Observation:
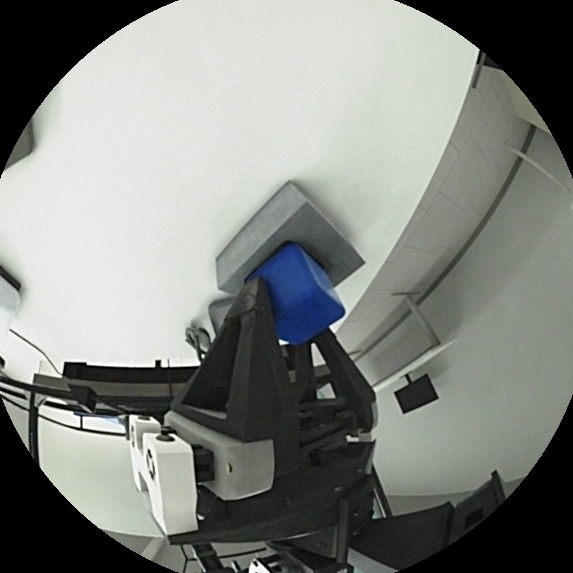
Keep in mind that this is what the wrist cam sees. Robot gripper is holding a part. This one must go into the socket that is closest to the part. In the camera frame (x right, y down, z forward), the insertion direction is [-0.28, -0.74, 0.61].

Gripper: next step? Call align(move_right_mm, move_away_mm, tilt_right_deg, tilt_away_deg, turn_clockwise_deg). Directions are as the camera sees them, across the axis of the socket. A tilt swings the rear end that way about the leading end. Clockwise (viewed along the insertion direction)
align(0.1, 0.3, 0, 1, -6)

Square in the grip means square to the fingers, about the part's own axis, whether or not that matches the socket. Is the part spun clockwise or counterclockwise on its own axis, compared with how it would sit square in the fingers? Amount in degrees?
6.3 degrees clockwise

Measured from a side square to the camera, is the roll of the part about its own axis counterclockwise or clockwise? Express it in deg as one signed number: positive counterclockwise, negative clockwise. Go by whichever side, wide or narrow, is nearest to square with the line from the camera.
22.7

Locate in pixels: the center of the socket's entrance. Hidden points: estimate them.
(285, 274)

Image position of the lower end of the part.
(285, 274)

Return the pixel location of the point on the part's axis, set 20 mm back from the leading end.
(295, 297)

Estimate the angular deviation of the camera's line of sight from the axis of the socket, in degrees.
48.8

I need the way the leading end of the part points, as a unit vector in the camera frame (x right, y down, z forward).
[-0.27, -0.73, 0.63]

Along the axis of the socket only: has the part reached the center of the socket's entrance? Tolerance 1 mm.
yes

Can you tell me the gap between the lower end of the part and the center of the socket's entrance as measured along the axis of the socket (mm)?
0.7

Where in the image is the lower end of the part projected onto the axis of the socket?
(286, 274)

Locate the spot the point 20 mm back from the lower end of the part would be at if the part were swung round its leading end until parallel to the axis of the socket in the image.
(295, 298)
